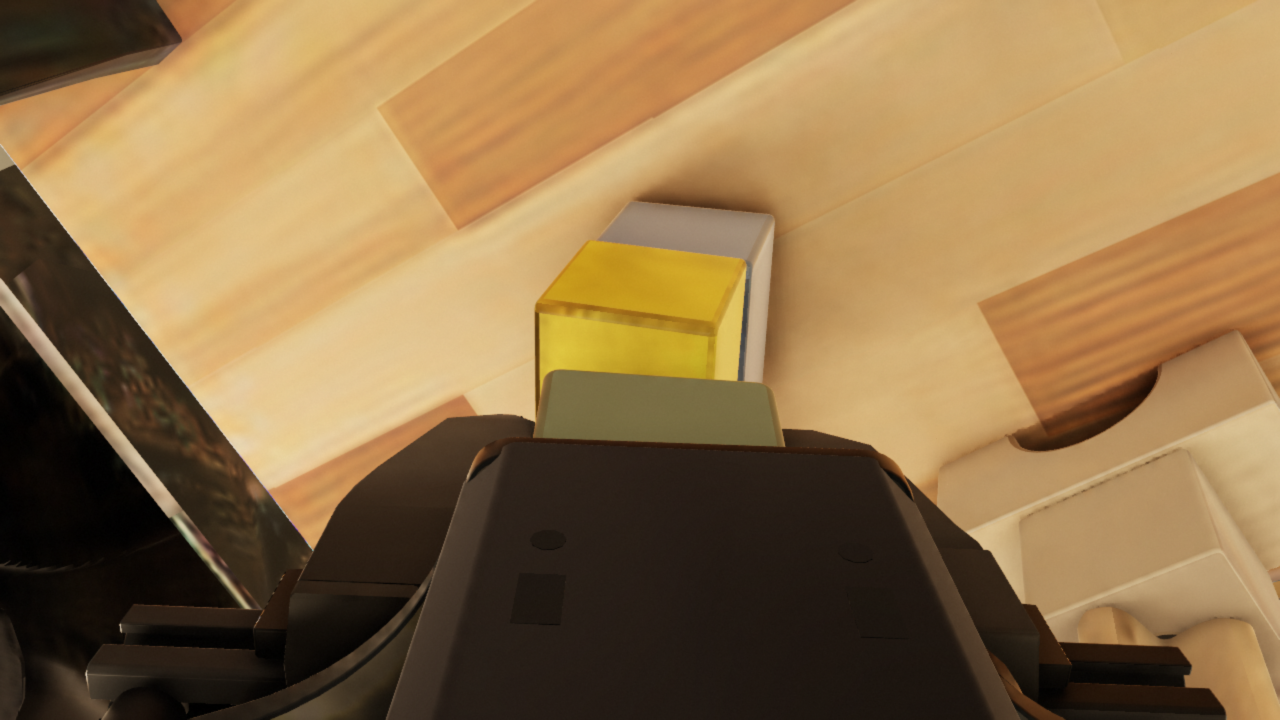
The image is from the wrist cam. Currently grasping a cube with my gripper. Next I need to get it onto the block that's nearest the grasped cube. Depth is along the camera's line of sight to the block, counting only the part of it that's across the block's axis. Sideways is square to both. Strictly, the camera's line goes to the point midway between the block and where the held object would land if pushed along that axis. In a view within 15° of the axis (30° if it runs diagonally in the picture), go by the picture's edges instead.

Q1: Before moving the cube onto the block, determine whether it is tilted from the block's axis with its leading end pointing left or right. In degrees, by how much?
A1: left, 13.5°
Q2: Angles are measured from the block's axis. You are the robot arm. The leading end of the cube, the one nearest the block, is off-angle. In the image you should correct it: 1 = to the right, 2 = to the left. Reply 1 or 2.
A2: 1
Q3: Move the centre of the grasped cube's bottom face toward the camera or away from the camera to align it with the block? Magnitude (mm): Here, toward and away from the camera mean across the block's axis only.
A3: away, 20.6 mm
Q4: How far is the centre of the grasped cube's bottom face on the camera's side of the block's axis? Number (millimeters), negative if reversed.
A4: 20.6
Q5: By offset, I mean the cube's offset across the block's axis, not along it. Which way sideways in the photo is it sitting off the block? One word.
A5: right
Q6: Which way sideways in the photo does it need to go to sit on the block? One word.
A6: left
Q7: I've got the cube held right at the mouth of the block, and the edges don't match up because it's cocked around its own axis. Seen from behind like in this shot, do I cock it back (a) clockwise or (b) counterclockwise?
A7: b
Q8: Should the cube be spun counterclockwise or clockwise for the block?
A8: Counterclockwise
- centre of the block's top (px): [617, 486]
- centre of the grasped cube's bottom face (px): [650, 467]
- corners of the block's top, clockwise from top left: [530, 301], [717, 327], [695, 649], [534, 617]
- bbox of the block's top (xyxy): [530, 301, 717, 649]
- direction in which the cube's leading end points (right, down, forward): [0.01, -0.46, 0.89]
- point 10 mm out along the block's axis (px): [599, 520]
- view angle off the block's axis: 36.1°
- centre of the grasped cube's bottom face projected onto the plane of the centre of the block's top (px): [685, 395]
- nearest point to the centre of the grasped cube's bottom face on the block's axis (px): [577, 564]
